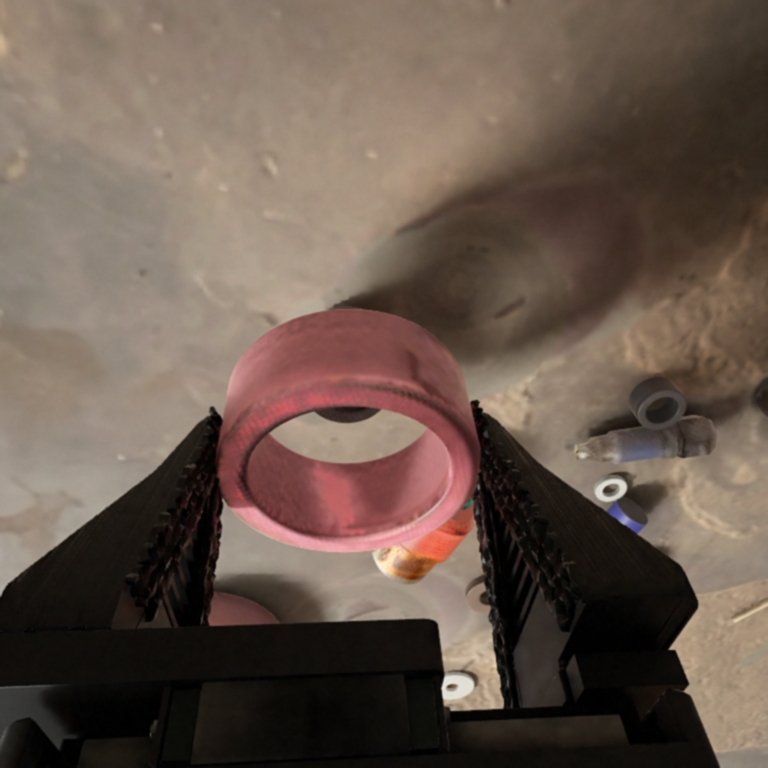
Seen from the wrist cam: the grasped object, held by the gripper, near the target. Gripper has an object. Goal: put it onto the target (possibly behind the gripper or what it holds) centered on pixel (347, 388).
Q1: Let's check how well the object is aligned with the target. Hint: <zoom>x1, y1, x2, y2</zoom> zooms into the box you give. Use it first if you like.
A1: <zoom>230, 190, 620, 580</zoom>
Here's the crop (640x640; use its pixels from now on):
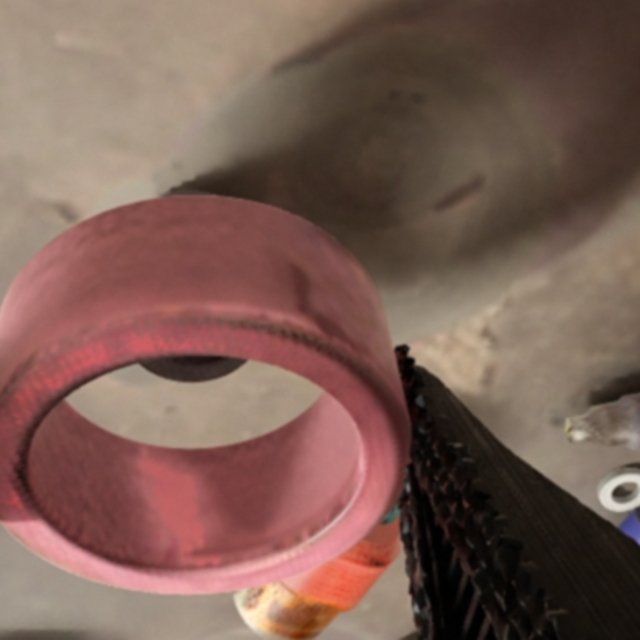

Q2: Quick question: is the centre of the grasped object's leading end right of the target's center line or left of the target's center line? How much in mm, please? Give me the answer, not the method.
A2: 0.3 mm right

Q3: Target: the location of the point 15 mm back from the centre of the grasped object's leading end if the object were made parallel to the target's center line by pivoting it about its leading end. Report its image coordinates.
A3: (195, 401)

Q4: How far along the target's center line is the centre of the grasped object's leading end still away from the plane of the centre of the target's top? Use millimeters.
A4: 7.7 mm

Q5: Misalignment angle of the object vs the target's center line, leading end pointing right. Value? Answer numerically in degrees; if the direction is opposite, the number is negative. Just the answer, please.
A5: -0.3

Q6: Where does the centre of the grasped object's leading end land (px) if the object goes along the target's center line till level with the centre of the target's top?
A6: (193, 326)

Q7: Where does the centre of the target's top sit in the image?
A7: (192, 326)

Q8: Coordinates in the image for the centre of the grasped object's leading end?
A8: (194, 350)

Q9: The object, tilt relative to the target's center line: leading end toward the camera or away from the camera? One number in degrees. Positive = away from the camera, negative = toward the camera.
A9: -8.8

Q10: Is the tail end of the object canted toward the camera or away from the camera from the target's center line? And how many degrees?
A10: 8.8° away

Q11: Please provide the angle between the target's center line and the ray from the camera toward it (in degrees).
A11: 34.3

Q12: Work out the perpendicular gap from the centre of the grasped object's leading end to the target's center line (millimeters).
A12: 0.3
